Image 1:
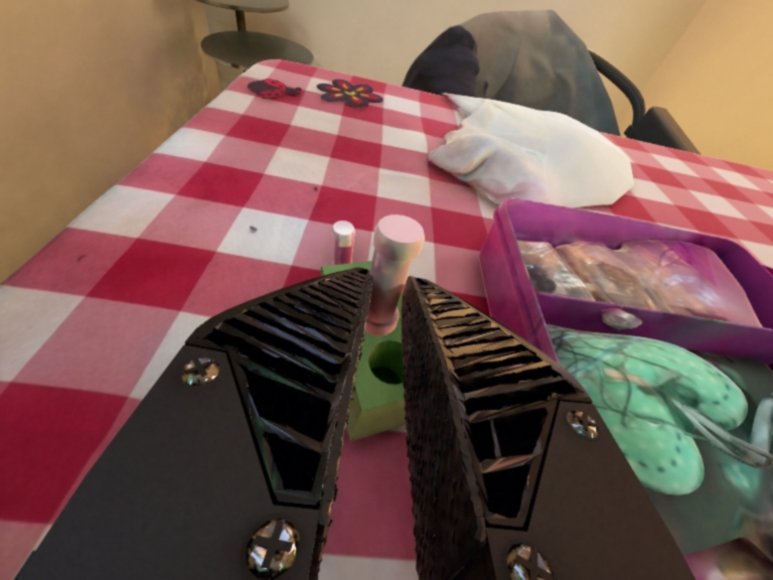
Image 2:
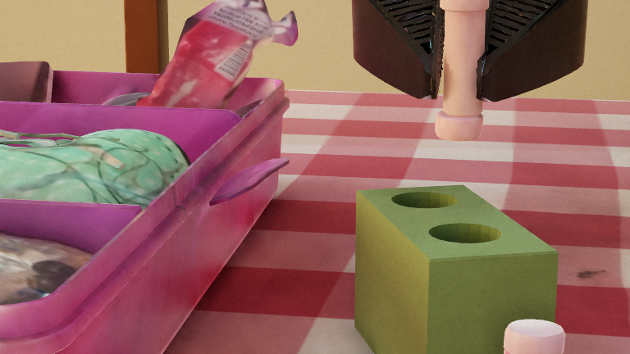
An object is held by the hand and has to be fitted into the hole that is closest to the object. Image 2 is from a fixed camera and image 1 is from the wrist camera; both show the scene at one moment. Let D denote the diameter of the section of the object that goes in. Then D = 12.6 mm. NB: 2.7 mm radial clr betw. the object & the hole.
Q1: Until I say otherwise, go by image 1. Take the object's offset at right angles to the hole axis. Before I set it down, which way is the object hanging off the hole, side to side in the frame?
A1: Left

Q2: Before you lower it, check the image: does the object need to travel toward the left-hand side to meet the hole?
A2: No

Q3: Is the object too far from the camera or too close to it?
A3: Too far from the camera, by 2 mm.

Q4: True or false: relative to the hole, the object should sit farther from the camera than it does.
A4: False

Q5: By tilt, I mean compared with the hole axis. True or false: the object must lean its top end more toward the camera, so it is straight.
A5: True

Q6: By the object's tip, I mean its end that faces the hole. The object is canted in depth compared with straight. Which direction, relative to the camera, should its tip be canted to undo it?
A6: Away from the camera

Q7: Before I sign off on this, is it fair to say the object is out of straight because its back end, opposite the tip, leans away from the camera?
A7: Yes
